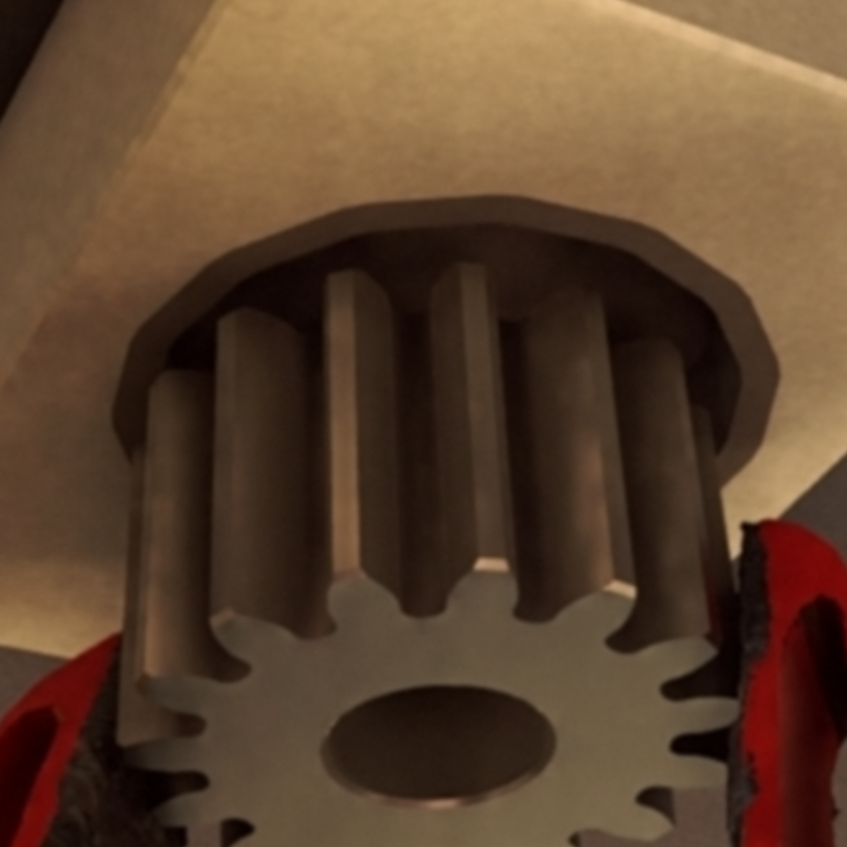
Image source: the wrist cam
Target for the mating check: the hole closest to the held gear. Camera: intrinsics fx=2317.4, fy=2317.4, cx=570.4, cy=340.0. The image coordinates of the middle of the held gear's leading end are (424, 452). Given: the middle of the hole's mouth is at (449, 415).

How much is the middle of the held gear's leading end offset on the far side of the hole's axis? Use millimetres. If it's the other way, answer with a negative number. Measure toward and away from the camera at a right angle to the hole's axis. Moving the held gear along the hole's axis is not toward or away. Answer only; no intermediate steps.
-0.2

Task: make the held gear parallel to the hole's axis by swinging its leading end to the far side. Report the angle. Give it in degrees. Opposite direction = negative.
-2.9

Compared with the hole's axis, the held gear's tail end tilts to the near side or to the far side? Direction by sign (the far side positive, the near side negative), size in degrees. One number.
-2.9

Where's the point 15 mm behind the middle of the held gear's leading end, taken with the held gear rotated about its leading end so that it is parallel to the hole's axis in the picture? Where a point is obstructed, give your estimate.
(434, 627)

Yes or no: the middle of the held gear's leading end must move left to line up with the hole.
no

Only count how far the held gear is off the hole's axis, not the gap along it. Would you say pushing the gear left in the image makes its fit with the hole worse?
Yes

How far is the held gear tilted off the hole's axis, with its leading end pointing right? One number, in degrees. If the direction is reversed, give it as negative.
0.5

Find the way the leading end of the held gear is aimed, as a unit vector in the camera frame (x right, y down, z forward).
[-0.08, -0.75, 0.65]

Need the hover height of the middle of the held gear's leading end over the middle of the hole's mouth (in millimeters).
3.4
